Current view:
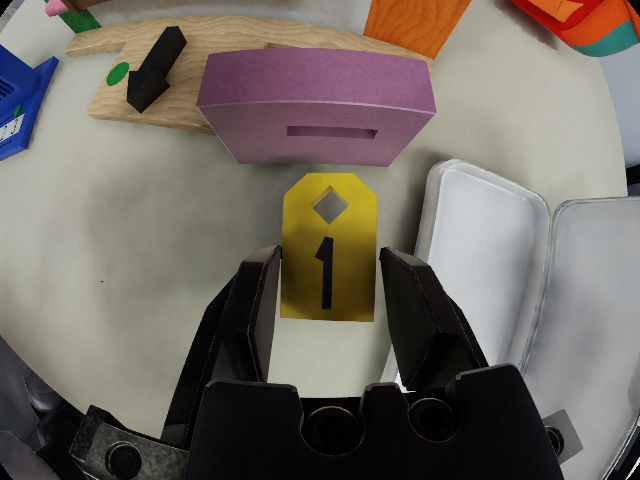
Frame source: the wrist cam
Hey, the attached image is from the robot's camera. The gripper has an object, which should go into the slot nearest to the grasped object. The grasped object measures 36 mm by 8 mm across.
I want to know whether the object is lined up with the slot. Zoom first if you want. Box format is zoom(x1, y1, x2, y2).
zoom(200, 50, 480, 330)
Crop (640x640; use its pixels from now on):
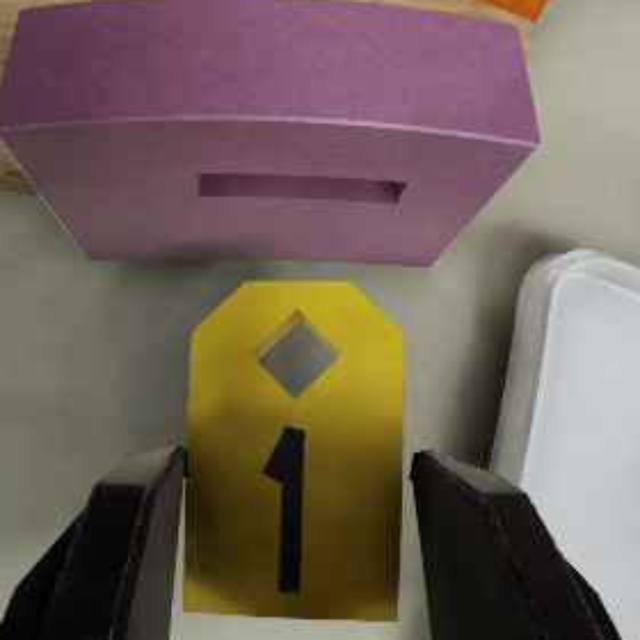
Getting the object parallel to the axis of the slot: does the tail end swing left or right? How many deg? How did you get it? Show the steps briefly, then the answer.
Leading end at (299, 286)
50 mm back along its center line: (291, 574)
If it were straight, that would be at (296, 573)
The difference has a component of 4.6 px left
At about 5.86 px/mm, that's 4.6 / 5.86 = 0.8 mm
Its tail end leans asin(0.8 / 50) = 1° that way, so its leading end points right
Final answer: right, 1°
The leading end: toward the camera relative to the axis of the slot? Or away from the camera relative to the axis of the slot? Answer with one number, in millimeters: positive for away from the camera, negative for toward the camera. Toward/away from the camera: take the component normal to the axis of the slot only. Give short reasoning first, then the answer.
Leading end at (299, 286), slot at (300, 187)
Gap along the axis ≈ 18.2 mm
Pushed straight in, it lands at (299, 194)
Its miss has a component of 6.6 px away from the camera
Scale that way ≈ 2.36 px/mm
Offset = 6.6 / 2.36 = 2.8 mm
Final answer: +2.8
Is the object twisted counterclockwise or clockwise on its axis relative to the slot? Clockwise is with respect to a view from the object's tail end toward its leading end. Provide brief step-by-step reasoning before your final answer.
Across its leading end, its midline runs from (240, 287) to (358, 287)
Matched to the slot, that would run from (239, 284) to (357, 289)
So it's rolled about 9° counterclockwise
Final answer: counterclockwise
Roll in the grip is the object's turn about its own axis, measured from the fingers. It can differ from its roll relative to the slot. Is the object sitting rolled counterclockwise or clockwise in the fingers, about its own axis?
counterclockwise
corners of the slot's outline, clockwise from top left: (194, 173), (407, 182), (396, 204), (198, 196)
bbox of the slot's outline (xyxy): [194, 173, 407, 204]
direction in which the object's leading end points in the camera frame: [0.03, -1.00, 0.07]
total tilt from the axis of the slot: 1°
